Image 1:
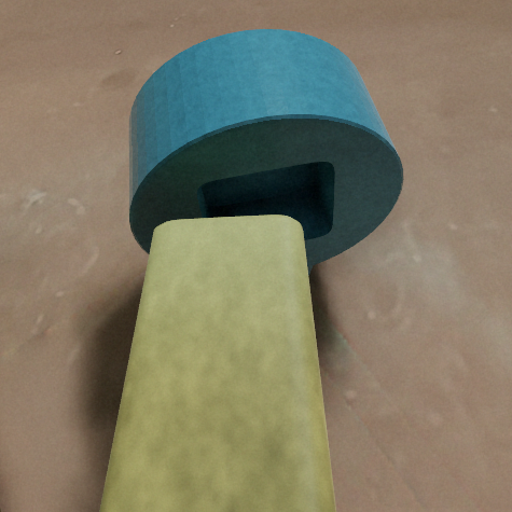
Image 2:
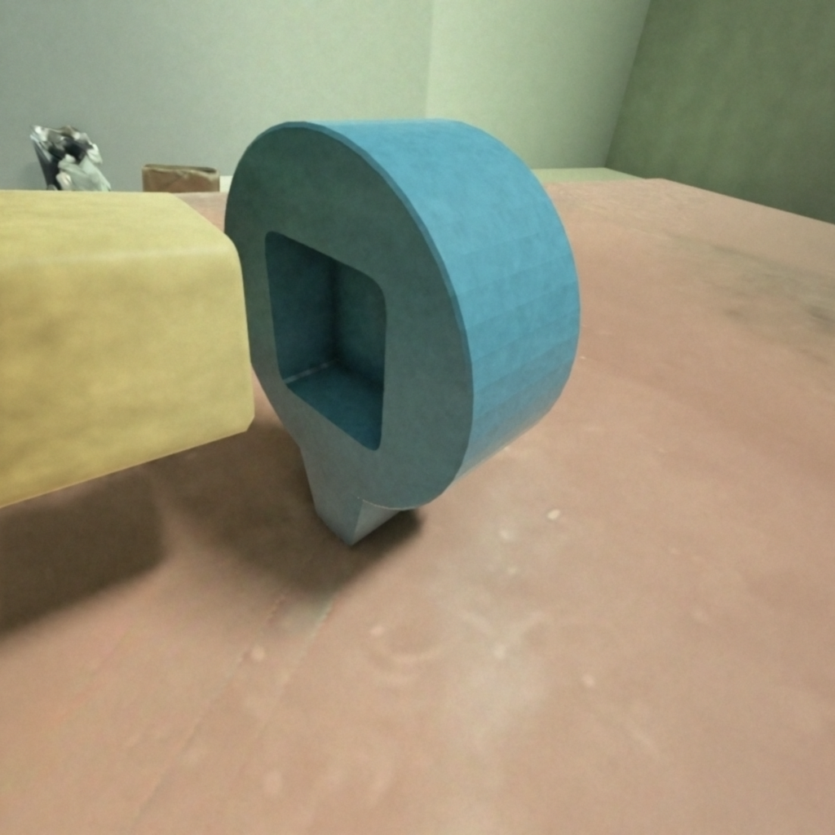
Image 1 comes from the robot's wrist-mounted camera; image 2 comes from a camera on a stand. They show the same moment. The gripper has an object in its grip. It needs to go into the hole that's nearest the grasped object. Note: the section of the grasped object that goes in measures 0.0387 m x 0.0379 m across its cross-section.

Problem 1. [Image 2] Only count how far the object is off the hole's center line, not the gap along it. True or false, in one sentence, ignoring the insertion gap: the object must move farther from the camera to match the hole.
False, it must not move farther from the camera.
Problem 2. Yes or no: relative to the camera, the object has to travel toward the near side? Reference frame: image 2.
Yes
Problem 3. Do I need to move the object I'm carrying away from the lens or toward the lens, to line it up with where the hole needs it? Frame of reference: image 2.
I need to move it toward the lens.
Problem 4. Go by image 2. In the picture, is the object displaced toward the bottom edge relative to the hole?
No
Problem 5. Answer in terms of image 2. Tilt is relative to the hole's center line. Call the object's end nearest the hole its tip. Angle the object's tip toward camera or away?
away
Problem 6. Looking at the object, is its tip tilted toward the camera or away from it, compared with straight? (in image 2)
toward
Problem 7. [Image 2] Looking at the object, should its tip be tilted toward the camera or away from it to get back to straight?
away
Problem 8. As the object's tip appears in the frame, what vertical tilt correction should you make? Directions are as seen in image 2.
Tip tilted up
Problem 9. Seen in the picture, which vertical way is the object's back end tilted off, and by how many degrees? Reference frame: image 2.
Up, 7.6°
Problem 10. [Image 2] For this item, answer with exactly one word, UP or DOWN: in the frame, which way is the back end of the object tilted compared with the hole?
UP
